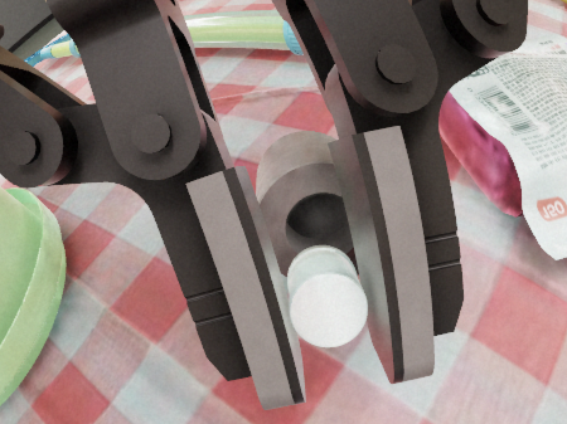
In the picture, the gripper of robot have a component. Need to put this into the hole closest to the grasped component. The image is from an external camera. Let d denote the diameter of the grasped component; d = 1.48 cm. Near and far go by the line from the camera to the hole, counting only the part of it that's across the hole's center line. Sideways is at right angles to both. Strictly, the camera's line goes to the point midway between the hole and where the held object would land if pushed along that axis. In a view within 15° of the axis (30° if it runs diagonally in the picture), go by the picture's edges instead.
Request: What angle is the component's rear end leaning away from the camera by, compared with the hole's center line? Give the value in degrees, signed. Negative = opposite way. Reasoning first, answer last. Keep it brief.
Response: Leading end at [321, 279]
10 mm back along its center line: [325, 294]
If it were straight, that would be at [327, 307]
The difference has a component of 11.5 px nearer to the camera
At about 4.3 px/mm, that's 11.5 / 4.3 = 2.7 mm
Its rear end leans asin(2.7 / 10) = 16° that way, so its leading end points further from the camera
Answer: -16
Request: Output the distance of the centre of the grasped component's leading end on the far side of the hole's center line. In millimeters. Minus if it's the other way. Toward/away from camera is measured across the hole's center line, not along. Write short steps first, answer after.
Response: Leading end at [321, 279], hole at [323, 228]
Gap along the axis ≈ 4.0 mm
Pushed straight in, it lands at [319, 269]
Its miss has a component of 39.0 px further from the camera
Scale that way ≈ 4.14 px/mm
Offset = 39.0 / 4.14 = 9.4 mm
Answer: 9.4
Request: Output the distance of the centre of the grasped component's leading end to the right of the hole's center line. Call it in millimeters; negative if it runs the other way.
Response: -2.8
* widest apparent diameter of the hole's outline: 75 px
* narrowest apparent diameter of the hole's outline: 69 px
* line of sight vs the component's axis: 17°
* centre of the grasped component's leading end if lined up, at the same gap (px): [325, 237]
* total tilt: 16°
